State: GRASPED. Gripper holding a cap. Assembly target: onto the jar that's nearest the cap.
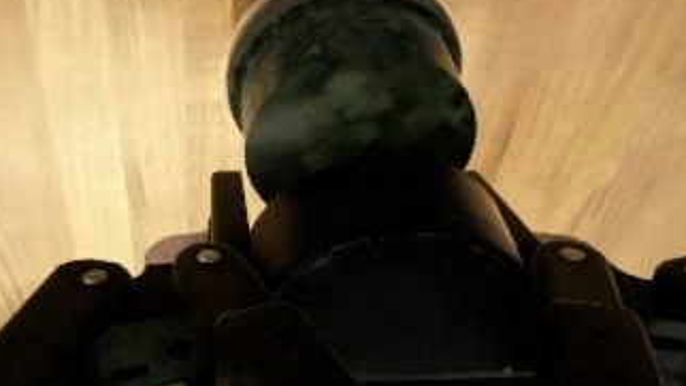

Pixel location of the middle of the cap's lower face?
(370, 260)
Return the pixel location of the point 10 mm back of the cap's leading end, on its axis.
(380, 298)
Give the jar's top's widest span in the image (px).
236 px
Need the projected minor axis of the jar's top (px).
176 px
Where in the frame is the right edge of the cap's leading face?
(503, 230)
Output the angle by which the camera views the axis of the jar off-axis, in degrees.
41 deg
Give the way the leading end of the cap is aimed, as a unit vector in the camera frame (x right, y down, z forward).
[-0.01, -0.64, 0.77]
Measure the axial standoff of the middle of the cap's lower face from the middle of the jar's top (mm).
8 mm
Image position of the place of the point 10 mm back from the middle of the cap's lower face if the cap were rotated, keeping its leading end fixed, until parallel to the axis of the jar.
(380, 301)
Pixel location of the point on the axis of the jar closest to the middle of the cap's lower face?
(366, 180)
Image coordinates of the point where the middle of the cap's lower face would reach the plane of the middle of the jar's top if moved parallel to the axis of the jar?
(364, 231)
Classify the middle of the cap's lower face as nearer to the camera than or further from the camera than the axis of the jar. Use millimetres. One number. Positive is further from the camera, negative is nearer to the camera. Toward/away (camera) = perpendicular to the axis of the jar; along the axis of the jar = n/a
21
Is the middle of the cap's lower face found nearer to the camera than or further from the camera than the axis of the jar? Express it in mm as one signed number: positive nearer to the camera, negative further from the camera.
-21
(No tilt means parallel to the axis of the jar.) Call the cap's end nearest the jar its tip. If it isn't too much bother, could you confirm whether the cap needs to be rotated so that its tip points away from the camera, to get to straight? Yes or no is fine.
No
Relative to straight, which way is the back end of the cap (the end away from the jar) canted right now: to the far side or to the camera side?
Camera side
